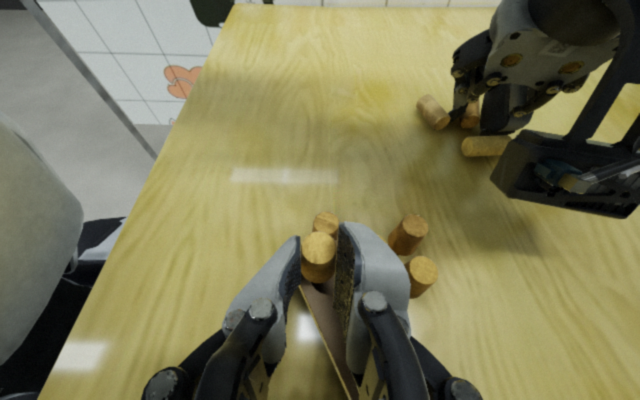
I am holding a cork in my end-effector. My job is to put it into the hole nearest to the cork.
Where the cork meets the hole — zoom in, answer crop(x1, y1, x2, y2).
crop(250, 210, 360, 320)
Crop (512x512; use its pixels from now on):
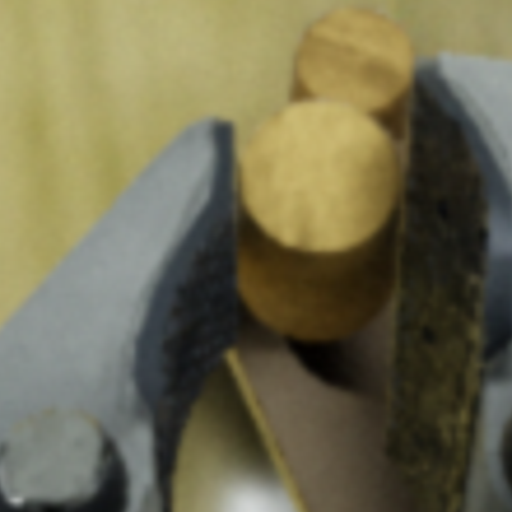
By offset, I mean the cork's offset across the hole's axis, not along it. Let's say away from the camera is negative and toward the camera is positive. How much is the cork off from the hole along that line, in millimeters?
-4.7 mm
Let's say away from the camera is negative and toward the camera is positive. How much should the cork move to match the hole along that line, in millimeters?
+4.7 mm
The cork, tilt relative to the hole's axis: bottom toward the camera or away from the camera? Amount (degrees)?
away, 1.3°
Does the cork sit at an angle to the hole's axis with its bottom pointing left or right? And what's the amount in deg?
left, 0.6°
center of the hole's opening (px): (366, 299)
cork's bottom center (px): (316, 254)
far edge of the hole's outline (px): (371, 213)
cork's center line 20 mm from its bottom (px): (319, 204)
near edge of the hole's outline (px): (360, 394)
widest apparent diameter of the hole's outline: 183 px
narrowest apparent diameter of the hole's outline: 177 px
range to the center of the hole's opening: 15.2 cm
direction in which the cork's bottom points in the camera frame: [-0.02, 0.53, 0.85]
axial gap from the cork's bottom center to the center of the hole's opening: 2.3 mm
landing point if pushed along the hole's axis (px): (316, 259)
